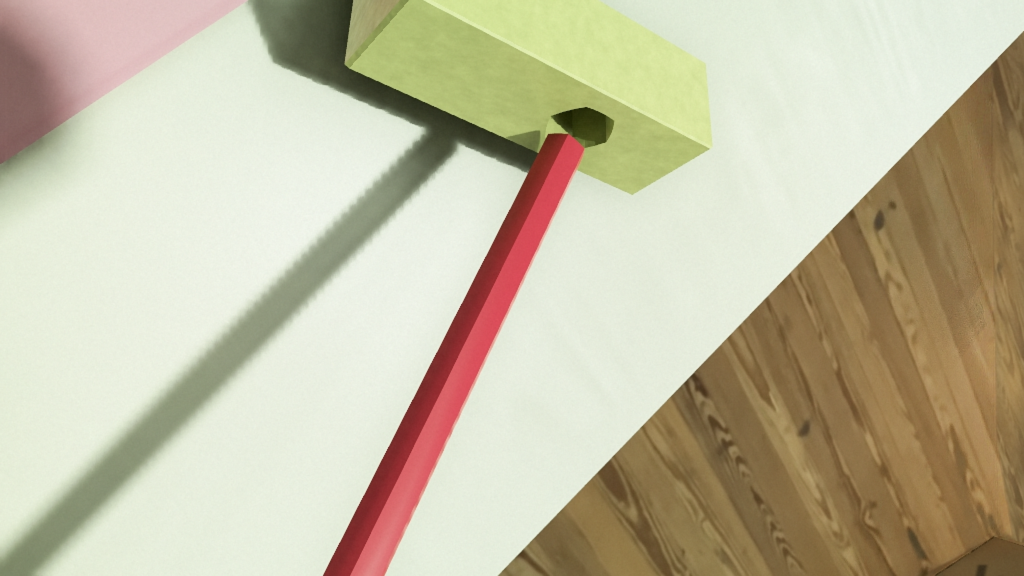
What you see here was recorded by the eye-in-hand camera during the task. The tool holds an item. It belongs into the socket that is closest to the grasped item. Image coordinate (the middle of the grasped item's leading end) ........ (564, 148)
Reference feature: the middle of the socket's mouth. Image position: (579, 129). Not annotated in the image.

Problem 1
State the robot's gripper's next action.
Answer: Tilt the item's back end 20° right and 8° away from the camera, pivoting on its leading end. Shift the item 3 mm right. Then guide it straight in.
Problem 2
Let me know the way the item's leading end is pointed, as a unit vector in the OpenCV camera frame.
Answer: [0.38, -0.79, 0.49]
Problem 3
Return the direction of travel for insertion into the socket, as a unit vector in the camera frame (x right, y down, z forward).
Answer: [0.03, -0.90, 0.43]
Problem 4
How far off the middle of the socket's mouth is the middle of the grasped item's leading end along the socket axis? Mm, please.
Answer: 3 mm
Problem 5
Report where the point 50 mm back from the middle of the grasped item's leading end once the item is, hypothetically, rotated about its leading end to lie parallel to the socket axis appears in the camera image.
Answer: (563, 399)
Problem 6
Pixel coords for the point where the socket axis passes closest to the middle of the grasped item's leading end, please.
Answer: (579, 143)
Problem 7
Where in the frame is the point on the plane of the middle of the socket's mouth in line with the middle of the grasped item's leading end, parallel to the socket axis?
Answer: (564, 134)
